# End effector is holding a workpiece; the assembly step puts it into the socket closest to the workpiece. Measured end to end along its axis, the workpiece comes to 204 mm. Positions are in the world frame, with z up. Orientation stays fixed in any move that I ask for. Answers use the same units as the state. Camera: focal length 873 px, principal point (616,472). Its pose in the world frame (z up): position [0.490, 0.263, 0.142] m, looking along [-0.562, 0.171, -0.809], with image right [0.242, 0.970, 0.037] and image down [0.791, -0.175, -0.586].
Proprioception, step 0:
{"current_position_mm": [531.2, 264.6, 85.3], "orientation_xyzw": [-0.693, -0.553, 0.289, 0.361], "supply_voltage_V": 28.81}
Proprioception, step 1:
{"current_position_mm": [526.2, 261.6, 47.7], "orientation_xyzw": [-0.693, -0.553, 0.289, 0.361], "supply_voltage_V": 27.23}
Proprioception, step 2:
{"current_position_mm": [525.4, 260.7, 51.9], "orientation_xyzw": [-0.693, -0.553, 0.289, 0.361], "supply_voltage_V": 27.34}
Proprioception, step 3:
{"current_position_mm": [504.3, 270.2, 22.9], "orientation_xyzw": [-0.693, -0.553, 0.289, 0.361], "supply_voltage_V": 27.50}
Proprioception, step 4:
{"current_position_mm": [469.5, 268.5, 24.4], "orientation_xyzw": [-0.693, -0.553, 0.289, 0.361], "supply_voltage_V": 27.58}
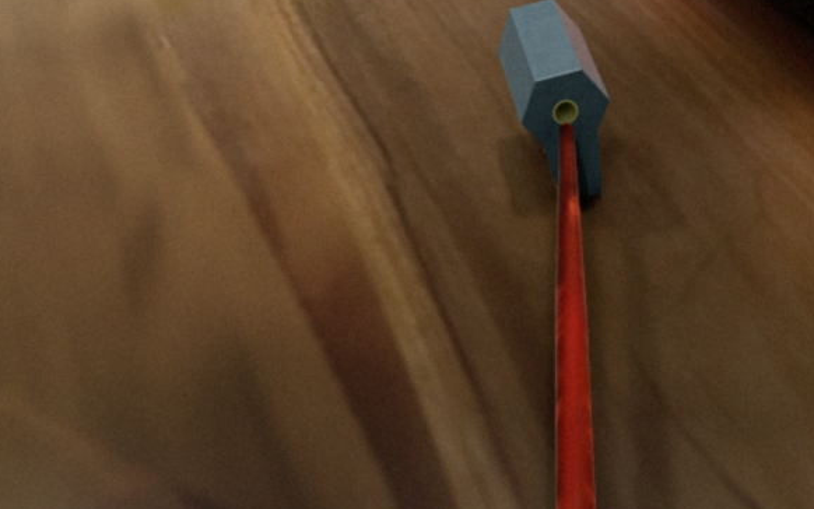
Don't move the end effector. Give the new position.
[469.5, 268.5, 24.4]
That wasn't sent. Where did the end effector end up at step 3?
[504.3, 270.2, 22.9]
